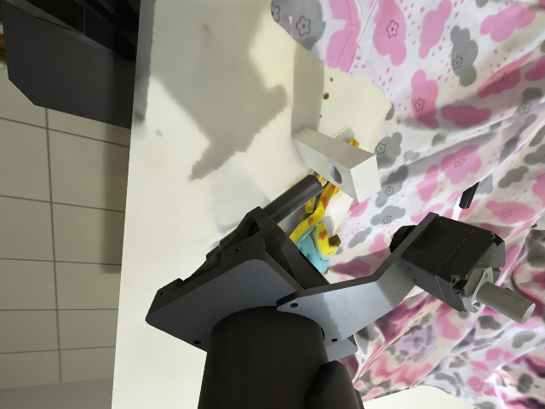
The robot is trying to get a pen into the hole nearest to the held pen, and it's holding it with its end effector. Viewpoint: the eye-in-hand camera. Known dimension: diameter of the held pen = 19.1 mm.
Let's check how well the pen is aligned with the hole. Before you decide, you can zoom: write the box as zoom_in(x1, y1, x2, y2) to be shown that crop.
zoom_in(250, 120, 360, 230)
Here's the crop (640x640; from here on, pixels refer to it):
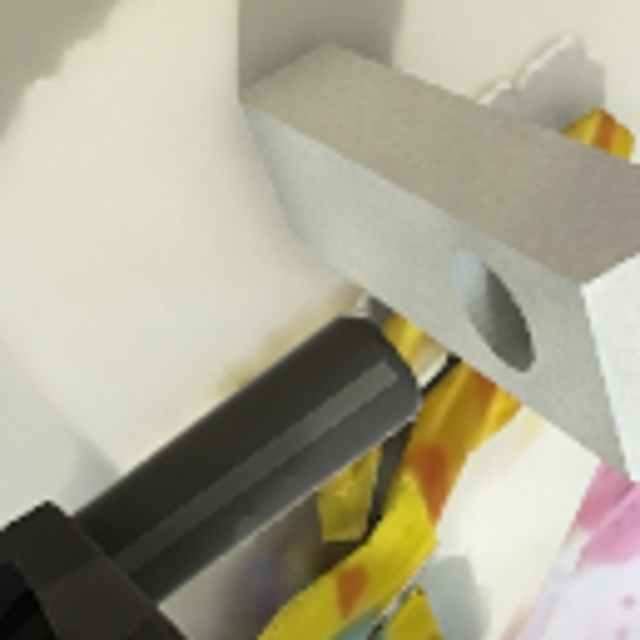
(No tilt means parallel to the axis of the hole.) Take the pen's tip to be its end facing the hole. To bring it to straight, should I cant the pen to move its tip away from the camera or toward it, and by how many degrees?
Tip away from the camera, 8°
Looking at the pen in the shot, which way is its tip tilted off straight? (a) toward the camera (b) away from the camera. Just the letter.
a
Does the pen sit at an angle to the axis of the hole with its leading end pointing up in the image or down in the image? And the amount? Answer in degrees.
up, 6°
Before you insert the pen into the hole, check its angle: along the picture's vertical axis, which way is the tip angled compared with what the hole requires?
Up
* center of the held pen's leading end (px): (392, 353)
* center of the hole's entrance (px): (492, 311)
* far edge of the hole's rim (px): (471, 323)
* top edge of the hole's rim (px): (456, 252)
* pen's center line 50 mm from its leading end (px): (123, 553)
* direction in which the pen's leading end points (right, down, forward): [0.80, -0.60, -0.11]
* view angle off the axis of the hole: 70°
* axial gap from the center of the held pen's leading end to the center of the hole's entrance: 16.3 mm
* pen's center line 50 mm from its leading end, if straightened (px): (100, 525)
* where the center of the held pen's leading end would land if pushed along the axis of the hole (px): (486, 297)
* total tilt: 10°
